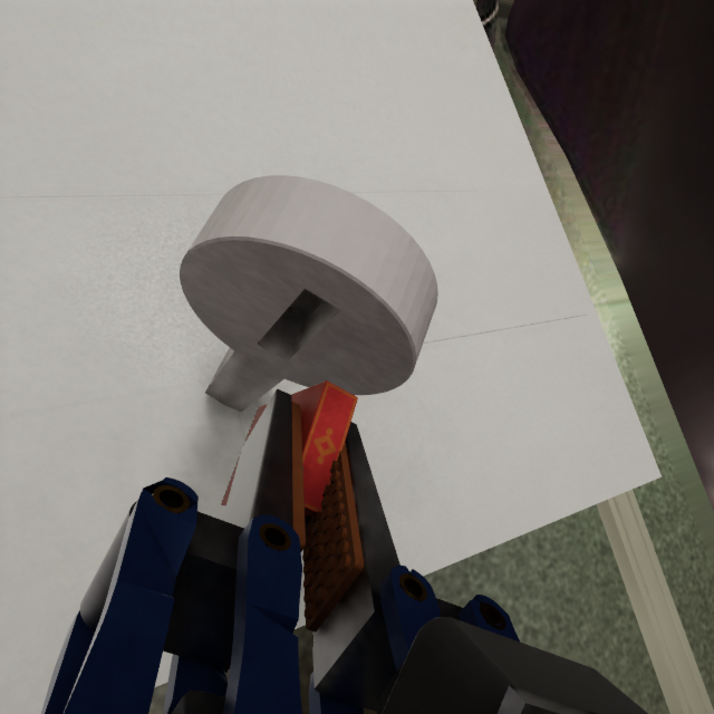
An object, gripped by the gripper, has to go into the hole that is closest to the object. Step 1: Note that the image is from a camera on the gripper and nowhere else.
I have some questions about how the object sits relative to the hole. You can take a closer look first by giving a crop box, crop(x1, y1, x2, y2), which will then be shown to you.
crop(230, 250, 500, 520)
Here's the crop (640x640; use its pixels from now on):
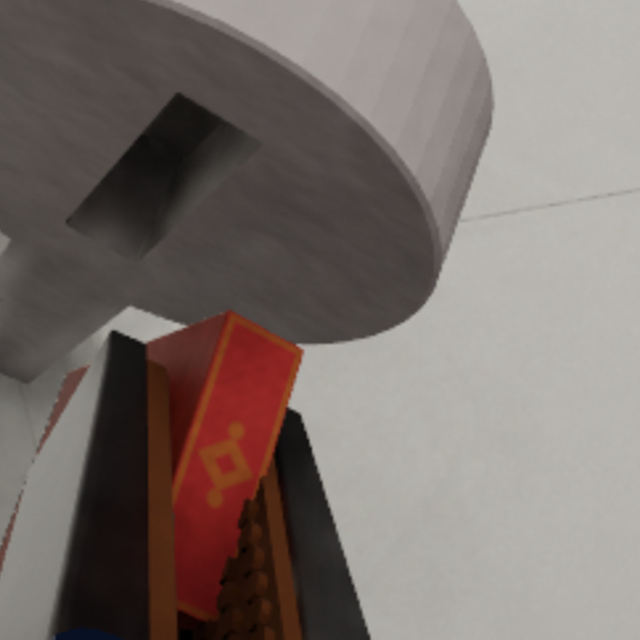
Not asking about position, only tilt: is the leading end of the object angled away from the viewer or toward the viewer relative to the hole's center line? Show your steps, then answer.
If it were straight, the object would be seen about 68° from end-on
It's seen about 70° from end-on
Its rear end leans 70 - 68 = 2° away from the viewer, so its leading end points toward the viewer
Answer: Toward
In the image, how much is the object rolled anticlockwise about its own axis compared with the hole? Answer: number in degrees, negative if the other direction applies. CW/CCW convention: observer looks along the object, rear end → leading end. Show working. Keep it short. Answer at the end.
Across its leading end, its midline runs from (138, 343) to (208, 380)
Matched to the hole, that would run from (135, 345) to (211, 378)
So it's rolled about 9° clockwise
Answer: -9
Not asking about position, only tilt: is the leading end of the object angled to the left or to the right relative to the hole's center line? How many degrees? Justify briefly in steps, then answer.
Leading end at (173, 362)
10 mm back along its center line: (147, 437)
If it were straight, that would be at (142, 434)
The difference has a component of 6.9 px to the right
At about 8.46 px/mm, that's 6.9 / 8.46 = 0.8 mm
Its rear end leans asin(0.8 / 10) = 5° that way, so its leading end points to the left
Answer: Left, 5 deg
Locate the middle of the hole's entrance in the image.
(154, 187)
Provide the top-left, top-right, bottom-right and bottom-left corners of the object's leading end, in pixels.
(63, 372), (229, 308), (306, 349), (129, 405)
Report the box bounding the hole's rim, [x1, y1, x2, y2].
[63, 91, 264, 264]
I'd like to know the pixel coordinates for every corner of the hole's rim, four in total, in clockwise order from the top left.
(177, 91), (264, 143), (135, 264), (63, 223)
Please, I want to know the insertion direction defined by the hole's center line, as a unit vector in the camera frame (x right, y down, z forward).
[0.33, -0.81, 0.48]
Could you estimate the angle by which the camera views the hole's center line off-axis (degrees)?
61 deg
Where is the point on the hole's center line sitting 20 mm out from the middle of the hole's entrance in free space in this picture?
(90, 318)
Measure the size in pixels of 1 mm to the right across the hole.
7.9
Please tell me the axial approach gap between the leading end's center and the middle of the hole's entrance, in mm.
20.6 mm
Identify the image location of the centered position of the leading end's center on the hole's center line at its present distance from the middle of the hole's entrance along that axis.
(88, 322)
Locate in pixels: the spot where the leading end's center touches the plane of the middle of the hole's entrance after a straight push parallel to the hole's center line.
(234, 226)
